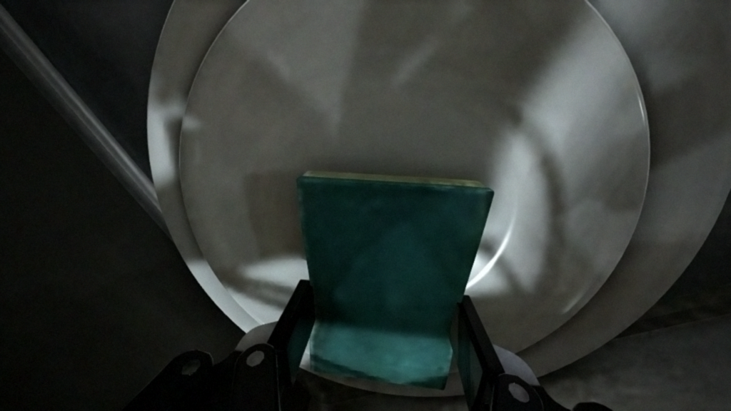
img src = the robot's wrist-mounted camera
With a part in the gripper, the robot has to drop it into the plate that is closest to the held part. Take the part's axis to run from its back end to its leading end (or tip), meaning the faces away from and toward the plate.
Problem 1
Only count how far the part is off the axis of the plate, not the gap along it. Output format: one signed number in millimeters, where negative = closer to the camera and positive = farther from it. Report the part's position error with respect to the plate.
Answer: 29.2
